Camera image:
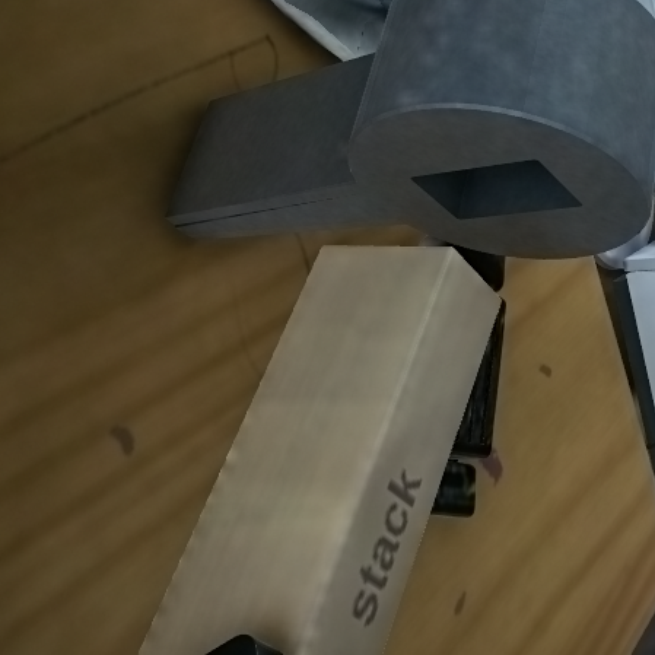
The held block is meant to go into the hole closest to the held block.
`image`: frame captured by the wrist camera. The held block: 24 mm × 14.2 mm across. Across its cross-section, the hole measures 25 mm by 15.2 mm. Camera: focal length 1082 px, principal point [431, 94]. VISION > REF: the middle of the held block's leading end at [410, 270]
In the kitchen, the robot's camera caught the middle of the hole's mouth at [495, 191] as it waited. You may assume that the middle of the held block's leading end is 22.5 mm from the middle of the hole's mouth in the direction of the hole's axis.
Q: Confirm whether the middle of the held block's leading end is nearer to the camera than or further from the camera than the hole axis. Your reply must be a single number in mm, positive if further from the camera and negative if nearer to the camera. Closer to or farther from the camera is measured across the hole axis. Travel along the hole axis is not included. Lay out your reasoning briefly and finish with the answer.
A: Leading end at [410, 270], hole at [495, 191]
Gap along the axis ≈ 22.5 mm
Pushed straight in, it lands at [443, 137]
Its miss has a component of 41.4 px nearer to the camera
Scale that way ≈ 2.98 px/mm
Offset = 41.4 / 2.98 = 13.9 mm
Answer: -13.9
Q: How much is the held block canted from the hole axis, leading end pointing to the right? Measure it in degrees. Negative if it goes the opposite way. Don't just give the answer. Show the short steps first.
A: Leading end at [410, 270]
50 mm back along its center line: [266, 636]
If it were straight, that would be at [316, 654]
The difference has a component of 51.9 px to the left
At about 8.42 px/mm, that's 51.9 / 8.42 = 6.2 mm
Its rear end leans asin(6.2 / 50) = 7° that way, so its leading end points to the right
Answer: 7
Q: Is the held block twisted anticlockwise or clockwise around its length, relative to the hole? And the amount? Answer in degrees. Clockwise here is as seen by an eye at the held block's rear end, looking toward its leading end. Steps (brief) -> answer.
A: Across its leading end, its midline runs from [348, 268] to [479, 273]
Matched to the hole, that would run from [349, 270] to [478, 271]
So it's rolled about 2° clockwise
Answer: clockwise, 2°
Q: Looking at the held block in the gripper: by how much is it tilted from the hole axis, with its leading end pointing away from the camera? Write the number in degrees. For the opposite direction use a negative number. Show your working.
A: If it were straight, the held block would be seen about 68° from end-on
It's seen about 67° from end-on
Its rear end leans 68 - 67 = 1° nearer to the camera, so its leading end points further from the camera
Answer: 1
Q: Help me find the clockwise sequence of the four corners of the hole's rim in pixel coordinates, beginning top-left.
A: [408, 177], [537, 159], [584, 206], [458, 220]
